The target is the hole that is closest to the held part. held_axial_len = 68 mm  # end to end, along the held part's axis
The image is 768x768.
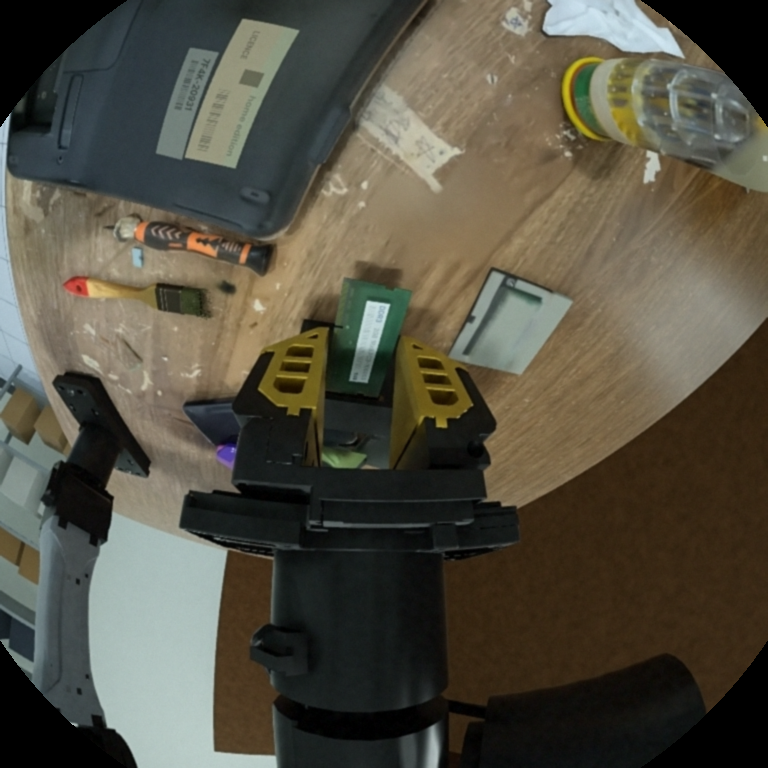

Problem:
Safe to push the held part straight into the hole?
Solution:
No. Tilt the held part's tail end 2° closer to the camera, pivoting on its leading end. Shift the held part 0.0017 m farther from the camera. Then slide it straight in.
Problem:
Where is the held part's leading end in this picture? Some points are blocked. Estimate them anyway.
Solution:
[351, 393]
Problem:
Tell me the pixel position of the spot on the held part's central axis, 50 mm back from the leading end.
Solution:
[369, 318]
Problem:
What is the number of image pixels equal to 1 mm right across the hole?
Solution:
1.8
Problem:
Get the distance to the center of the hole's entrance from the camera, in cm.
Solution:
18.0 cm
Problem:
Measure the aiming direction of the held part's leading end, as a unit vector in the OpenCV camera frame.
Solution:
[-0.24, 0.70, 0.67]
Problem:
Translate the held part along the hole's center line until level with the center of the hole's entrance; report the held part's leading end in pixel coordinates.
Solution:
[350, 395]
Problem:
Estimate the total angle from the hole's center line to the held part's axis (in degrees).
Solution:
2°
